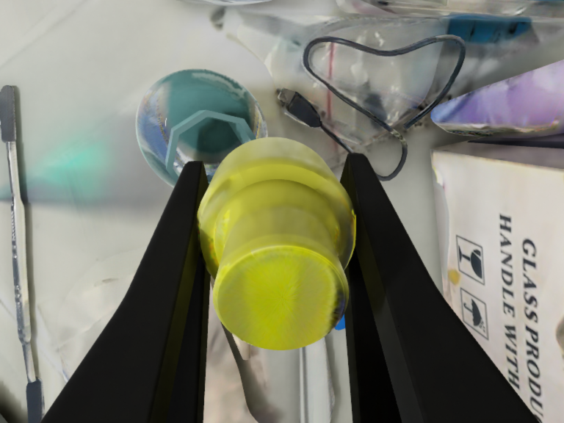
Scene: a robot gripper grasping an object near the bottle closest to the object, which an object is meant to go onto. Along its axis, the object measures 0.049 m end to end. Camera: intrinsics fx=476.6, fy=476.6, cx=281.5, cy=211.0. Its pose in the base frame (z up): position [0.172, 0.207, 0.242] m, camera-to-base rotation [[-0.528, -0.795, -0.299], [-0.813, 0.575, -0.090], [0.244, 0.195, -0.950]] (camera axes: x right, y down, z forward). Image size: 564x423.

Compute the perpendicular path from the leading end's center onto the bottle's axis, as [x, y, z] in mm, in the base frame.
[12.8, 4.7, 0.0]
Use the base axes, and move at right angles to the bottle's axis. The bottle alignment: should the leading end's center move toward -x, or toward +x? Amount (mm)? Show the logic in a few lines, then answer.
Move to the right ≈ -10.9 mm, along [-0.54, -0.84, 0.00]
Move toward the bottom of the picture ≈ -8.2 mm, along [-0.84, 0.54, 0.00]
x: -10.9 × -0.54 + -8.2 × -0.84 = 12.8 mm
Answer: +x, 12.8 mm
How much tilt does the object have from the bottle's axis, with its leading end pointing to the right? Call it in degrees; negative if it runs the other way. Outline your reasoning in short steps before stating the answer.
Leading end at [273, 202]
30 mm back along its center line: [277, 249]
If it were straight, that would be at [316, 234]
The difference has a component of 37.4 px to the left
At about 5.98 px/mm, that's 37.4 / 5.98 = 6.3 mm
Its back end leans asin(6.3 / 30) = 12° that way, so its leading end points to the right
Answer: +12
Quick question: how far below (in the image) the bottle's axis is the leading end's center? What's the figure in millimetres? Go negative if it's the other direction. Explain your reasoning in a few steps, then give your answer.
Leading end at [273, 202], bottle at [216, 160]
Gap along the axis ≈ 14.1 mm
Pushed straight on, it lands at [261, 192]
Its miss has a component of 33.3 px toward the bottom of the picture
Scale that way ≈ 4.06 px/mm
Offset = 33.3 / 4.06 = 8.2 mm
Answer: +8.2
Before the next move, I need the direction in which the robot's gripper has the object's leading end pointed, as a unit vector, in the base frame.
[-0.05, -0.22, -0.98]
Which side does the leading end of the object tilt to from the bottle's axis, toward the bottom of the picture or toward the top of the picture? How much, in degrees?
Up, 4°
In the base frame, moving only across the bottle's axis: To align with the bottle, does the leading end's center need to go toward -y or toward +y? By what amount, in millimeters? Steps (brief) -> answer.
Move to the right ≈ -10.9 mm, along [-0.54, -0.84, 0.00]
Move toward the bottom of the picture ≈ -8.2 mm, along [-0.84, 0.54, 0.00]
y: -10.9 × -0.84 + -8.2 × 0.54 = 4.7 mm
Answer: +y, 4.7 mm
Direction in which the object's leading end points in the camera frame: [-0.04, -0.27, 0.96]
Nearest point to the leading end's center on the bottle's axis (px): [223, 166]
